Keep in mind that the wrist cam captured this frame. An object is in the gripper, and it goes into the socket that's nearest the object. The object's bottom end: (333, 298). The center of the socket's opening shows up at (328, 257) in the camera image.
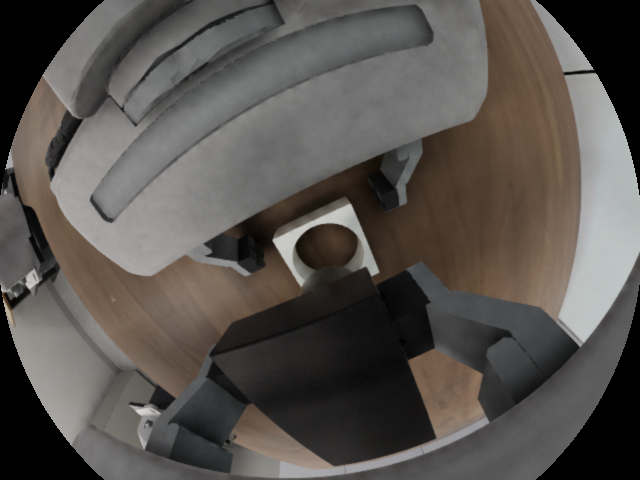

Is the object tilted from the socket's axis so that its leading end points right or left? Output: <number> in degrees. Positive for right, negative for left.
+3
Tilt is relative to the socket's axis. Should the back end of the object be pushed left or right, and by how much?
Right, 3°
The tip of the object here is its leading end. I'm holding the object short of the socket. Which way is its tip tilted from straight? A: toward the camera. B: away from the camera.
B
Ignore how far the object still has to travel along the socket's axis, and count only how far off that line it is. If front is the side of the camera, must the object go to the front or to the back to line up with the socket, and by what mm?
To the front, 14.4 mm.
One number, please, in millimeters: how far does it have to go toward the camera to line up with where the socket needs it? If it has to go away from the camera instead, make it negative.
+14.4 mm
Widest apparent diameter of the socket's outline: 71 px
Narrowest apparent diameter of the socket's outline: 63 px
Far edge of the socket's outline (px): (333, 287)
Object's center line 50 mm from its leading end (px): (335, 365)
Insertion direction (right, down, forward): [-0.03, -0.38, 0.92]
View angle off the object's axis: 27°
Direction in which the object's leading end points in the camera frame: [0.05, -0.21, 0.98]
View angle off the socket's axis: 27°
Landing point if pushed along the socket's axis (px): (331, 278)
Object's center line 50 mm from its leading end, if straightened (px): (345, 379)
